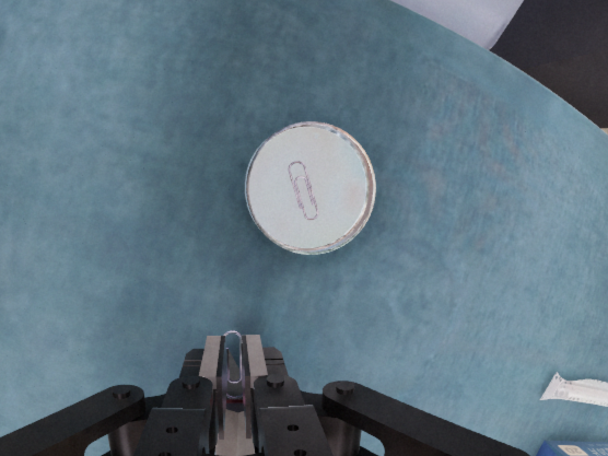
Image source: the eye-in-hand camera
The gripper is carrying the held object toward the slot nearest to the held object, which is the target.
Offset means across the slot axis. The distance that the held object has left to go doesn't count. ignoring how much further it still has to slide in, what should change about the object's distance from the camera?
make it closer
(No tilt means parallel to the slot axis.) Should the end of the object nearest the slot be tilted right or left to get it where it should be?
left
